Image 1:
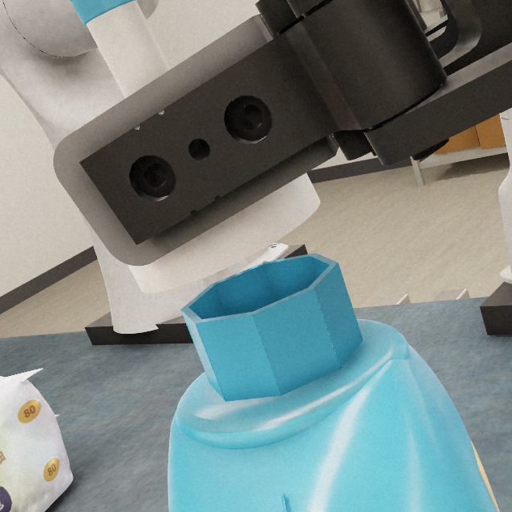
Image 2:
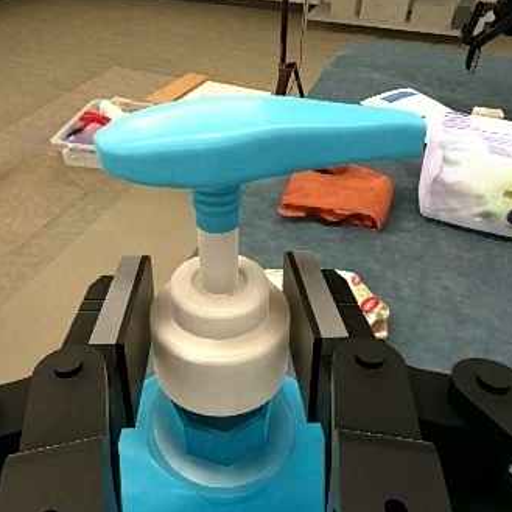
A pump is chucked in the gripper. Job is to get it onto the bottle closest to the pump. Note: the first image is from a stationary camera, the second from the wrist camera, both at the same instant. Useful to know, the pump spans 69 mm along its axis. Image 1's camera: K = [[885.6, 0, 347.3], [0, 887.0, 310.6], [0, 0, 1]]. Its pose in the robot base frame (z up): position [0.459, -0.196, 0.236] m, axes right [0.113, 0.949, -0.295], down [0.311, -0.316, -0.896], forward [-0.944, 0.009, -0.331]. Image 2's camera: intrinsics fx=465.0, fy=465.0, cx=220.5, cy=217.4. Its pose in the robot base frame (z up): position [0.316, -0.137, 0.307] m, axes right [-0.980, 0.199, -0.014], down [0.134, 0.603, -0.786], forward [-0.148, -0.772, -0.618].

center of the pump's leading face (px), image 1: [230, 243]
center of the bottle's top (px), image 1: [258, 285]
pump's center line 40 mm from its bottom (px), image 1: [120, 29]
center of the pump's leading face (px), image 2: [220, 358]
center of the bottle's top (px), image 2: [220, 384]
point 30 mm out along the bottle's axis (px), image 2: [218, 313]
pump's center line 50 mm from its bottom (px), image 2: [217, 193]
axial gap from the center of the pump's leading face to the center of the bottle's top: 9.0 mm
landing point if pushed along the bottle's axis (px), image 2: [221, 377]
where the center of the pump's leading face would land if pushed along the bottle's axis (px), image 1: [247, 288]
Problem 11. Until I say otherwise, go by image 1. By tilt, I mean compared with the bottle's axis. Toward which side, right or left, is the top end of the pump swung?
left
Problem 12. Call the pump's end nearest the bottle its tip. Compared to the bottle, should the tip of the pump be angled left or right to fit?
Left.
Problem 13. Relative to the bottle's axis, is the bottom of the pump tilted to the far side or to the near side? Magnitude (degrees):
near side, 2 degrees
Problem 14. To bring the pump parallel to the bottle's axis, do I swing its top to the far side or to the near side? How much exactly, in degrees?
near side, 2 degrees
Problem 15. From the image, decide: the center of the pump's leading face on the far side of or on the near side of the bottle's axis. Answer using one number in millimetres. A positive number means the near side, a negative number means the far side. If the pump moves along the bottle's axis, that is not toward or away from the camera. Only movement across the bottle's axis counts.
-0.8
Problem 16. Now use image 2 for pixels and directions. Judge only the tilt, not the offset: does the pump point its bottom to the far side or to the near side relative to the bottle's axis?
near side
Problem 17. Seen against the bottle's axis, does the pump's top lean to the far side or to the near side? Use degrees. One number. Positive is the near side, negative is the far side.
-7
